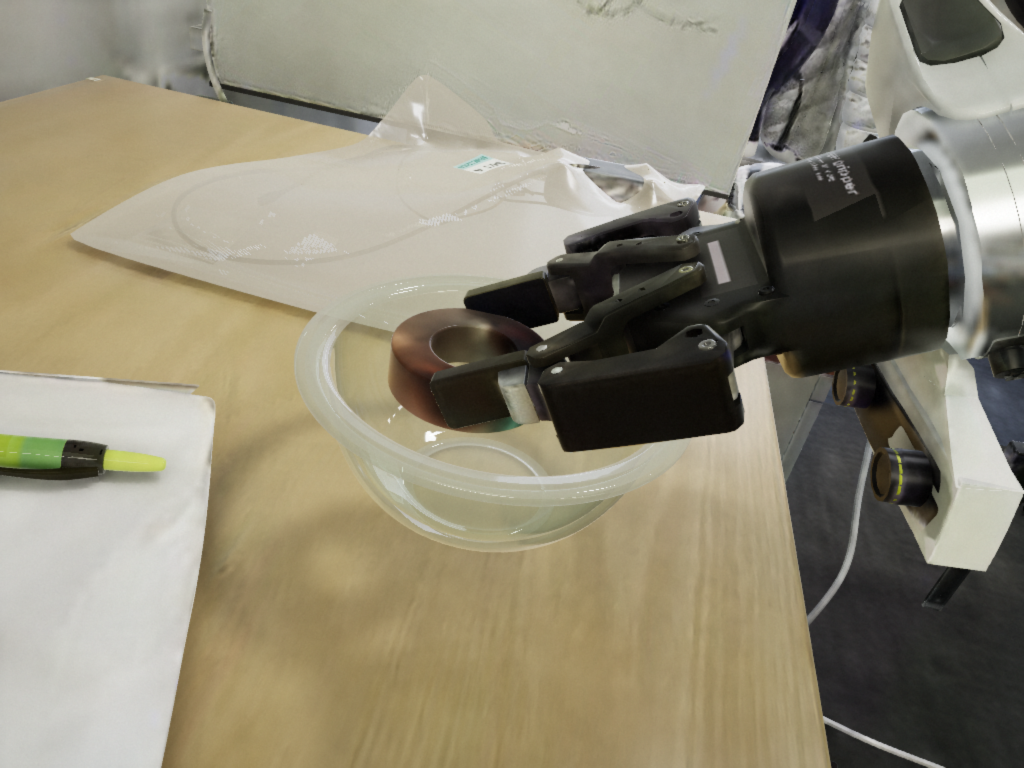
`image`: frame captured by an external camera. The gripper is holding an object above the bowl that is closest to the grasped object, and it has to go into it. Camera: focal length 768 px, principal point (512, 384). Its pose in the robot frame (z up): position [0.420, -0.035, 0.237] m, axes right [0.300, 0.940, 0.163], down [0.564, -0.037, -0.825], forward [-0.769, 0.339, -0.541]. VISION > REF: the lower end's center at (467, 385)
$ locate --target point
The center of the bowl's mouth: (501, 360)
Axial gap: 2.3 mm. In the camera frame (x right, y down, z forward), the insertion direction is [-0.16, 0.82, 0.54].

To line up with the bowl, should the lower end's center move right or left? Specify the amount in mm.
Right, 12.4 mm
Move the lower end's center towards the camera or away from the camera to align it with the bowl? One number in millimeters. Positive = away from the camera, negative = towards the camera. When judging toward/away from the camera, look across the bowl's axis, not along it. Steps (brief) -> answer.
Lower end at (467, 385), bowl at (501, 360)
Gap along the axis ≈ 2.3 mm
Pushed straight in, it lands at (466, 390)
Its miss has a component of 35.3 px towards the camera
Scale that way ≈ 1.24 px/mm
Offset = 35.3 / 1.24 = 28.5 mm
Final answer: 28.5
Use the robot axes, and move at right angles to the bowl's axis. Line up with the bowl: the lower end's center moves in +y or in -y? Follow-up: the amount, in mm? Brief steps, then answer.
Move right ≈ 12.4 mm, along [0.36, 0.93, 0.00]
Move away from the camera ≈ 28.5 mm, along [-0.93, 0.36, 0.00]
y: 12.4 × 0.93 + 28.5 × 0.36 = 21.8 mm
Final answer: +y, 21.8 mm
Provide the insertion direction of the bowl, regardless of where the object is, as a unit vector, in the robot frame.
[0.00, 0.00, -1.00]
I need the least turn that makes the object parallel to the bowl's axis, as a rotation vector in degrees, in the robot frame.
[0, 0, 0]
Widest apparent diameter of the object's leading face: 159 px
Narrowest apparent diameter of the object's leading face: 88 px
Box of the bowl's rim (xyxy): [318, 278, 677, 477]
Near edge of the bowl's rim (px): (484, 474)
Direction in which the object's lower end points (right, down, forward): [-0.16, 0.83, 0.54]
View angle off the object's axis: 57 degrees
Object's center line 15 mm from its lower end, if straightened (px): (472, 355)
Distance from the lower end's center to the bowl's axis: 31.1 mm
